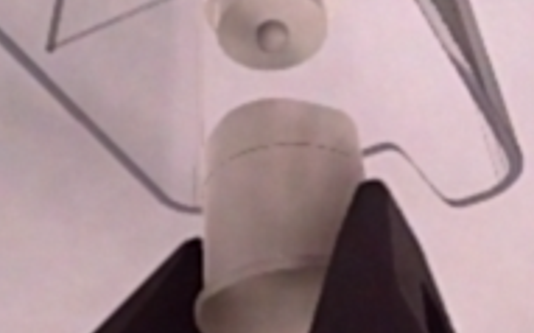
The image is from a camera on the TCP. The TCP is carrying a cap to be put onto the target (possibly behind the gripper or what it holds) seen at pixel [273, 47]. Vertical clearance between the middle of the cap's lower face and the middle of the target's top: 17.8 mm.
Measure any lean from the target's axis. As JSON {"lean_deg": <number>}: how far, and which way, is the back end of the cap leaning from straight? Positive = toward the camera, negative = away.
{"lean_deg": -6}

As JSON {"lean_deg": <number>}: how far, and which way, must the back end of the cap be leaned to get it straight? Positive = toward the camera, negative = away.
{"lean_deg": 6}

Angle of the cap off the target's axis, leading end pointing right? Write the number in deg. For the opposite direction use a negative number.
-1

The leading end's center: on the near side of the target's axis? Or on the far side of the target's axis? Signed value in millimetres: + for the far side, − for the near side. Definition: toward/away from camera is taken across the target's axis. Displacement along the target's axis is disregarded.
3
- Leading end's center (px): [280, 144]
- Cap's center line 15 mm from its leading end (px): [289, 235]
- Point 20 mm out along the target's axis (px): [281, 143]
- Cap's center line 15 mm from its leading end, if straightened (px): [287, 229]
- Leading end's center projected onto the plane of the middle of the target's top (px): [273, 59]
